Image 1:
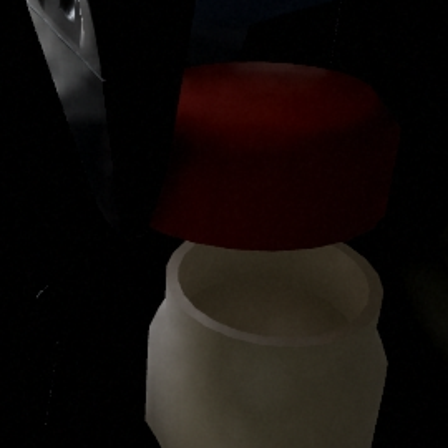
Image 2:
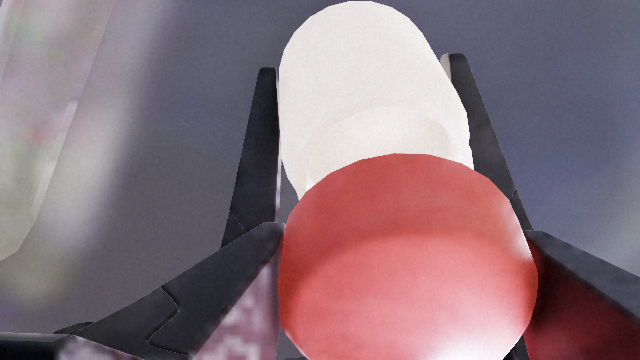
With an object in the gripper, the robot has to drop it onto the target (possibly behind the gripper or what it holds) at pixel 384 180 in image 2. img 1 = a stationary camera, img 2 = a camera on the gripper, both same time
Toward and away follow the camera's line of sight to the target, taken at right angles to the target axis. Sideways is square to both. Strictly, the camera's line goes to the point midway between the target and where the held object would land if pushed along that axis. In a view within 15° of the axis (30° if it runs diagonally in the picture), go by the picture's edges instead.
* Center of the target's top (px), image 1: (269, 277)
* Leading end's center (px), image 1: (243, 189)
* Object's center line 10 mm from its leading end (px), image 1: (249, 133)
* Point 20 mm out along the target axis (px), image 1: (281, 174)
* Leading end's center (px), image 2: (399, 254)
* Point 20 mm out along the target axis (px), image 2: (401, 240)
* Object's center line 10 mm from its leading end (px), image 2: (404, 294)
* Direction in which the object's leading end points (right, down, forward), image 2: [0.03, -0.56, 0.83]
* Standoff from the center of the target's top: 13.8 mm
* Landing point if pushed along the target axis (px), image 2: (388, 213)
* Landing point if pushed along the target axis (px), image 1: (238, 256)
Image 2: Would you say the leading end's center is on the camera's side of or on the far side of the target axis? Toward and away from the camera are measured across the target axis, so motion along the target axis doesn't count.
Far side
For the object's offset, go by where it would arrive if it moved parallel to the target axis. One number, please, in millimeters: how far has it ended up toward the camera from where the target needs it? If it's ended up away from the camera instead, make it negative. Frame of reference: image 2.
-7.3 mm
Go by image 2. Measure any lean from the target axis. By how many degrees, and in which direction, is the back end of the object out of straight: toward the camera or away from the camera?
3.6°, away from the camera
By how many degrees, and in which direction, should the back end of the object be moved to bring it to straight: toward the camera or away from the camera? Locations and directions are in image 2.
3.6°, toward the camera
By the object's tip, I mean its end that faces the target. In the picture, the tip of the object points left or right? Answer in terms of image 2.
right
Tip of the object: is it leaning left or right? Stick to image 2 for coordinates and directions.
Right.
